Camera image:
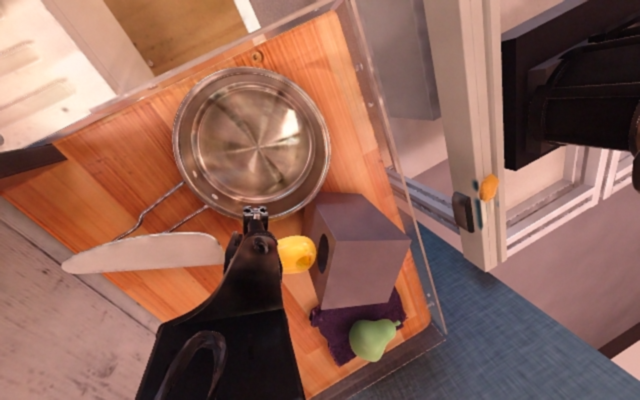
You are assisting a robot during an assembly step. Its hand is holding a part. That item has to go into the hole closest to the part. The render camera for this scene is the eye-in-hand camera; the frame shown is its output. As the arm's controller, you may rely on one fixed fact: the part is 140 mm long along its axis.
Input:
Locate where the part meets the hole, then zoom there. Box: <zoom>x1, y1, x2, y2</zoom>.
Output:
<zoom>150, 160, 340, 350</zoom>
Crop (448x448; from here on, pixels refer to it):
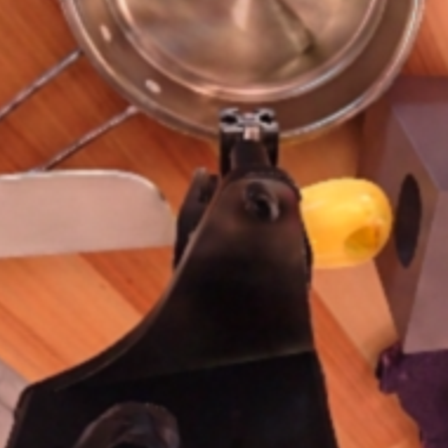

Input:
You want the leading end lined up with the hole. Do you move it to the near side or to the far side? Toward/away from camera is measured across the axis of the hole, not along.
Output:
Near side

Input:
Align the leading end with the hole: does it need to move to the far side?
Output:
No

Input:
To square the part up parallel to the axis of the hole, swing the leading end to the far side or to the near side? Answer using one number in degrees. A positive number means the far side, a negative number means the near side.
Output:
2
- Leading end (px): (390, 221)
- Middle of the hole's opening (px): (407, 220)
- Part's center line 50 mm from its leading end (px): (213, 223)
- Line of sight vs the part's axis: 74°
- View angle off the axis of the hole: 71°
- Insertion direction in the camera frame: [0.95, 0.04, 0.31]
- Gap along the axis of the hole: 1.4 mm
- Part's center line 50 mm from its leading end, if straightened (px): (213, 227)
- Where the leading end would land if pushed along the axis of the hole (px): (394, 221)
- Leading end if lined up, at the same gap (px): (402, 221)
